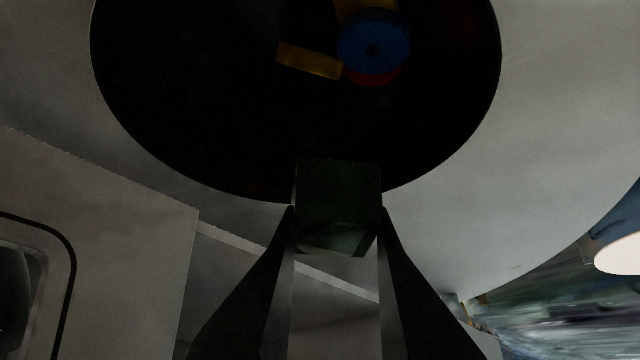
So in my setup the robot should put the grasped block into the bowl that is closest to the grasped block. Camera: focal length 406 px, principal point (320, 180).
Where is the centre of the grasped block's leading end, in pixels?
(332, 182)

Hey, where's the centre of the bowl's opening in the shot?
(299, 108)

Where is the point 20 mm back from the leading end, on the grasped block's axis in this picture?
(332, 219)

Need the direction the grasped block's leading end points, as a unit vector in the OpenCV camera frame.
[0.01, -0.84, 0.54]

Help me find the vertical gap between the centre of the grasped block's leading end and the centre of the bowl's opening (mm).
21

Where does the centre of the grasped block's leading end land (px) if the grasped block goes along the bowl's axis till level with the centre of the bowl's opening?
(331, 148)

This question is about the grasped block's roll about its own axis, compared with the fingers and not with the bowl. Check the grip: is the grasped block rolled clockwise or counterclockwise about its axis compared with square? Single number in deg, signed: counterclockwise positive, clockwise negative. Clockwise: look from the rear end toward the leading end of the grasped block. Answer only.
-10

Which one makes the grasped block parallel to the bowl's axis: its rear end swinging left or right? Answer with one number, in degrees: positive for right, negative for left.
0

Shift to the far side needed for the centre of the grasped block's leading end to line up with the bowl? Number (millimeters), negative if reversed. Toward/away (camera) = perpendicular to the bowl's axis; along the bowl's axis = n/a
-29

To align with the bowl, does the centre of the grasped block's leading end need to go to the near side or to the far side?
Near side

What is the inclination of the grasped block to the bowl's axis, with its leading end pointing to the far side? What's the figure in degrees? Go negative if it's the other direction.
-1

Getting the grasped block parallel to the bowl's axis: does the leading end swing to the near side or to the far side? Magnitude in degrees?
1° to the far side

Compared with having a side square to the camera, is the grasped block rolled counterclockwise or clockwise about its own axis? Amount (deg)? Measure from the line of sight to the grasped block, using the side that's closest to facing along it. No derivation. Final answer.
9° clockwise
